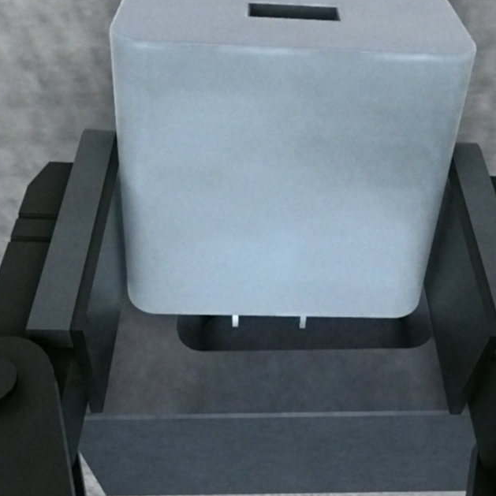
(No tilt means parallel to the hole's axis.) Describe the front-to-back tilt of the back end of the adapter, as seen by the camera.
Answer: Leaning away from the camera

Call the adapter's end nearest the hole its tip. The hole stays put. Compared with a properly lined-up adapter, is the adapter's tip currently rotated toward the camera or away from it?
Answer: The tip is rotated 13° toward the camera.

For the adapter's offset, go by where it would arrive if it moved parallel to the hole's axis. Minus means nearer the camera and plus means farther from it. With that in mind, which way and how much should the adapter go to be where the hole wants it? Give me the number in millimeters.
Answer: +10.3 mm

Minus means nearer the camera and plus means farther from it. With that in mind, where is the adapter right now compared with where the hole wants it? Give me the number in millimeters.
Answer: -10.3 mm

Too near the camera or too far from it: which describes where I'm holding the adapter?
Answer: Too near the camera.

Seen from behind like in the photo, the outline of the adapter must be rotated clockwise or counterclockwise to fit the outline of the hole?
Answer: clockwise

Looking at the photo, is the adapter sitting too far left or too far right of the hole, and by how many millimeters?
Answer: Too far left, 7.6 mm

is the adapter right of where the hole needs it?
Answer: no

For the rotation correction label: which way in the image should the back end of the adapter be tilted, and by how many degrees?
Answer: Left, 5°

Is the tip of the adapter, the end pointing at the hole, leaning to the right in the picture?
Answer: No
